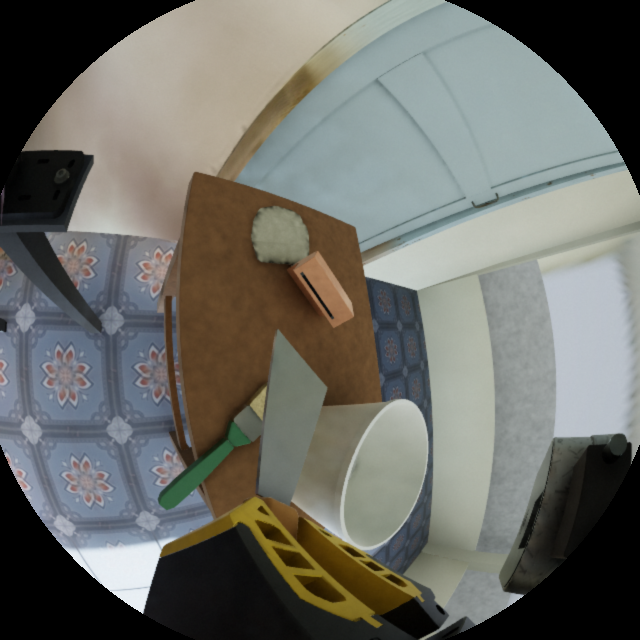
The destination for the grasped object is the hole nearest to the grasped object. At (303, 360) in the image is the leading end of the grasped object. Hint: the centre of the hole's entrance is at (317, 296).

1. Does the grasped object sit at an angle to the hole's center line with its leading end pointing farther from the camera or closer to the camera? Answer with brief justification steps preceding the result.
If it were straight, the grasped object would be seen about 36° from end-on
It's seen about 40° from end-on
Its rear end leans 40 - 36 = 4° farther from the camera, so its leading end points closer to the camera
Final answer: closer
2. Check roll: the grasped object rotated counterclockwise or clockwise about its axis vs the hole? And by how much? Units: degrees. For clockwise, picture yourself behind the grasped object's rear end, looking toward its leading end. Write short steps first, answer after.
Across its leading end, its midline runs from (276, 328) to (326, 387)
Matched to the hole, that would run from (276, 329) to (326, 387)
So it's rolled about 0°
Final answer: 0°
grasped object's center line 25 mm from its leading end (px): (298, 385)
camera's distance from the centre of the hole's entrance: 29.1 cm
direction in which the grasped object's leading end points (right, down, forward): [0.08, -0.49, 0.87]
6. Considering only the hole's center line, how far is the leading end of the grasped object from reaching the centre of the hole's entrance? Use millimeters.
Hard to tell from this far: probably 124 to 154 mm. A closer look would help.
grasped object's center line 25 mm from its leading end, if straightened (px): (298, 383)
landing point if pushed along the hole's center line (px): (317, 296)
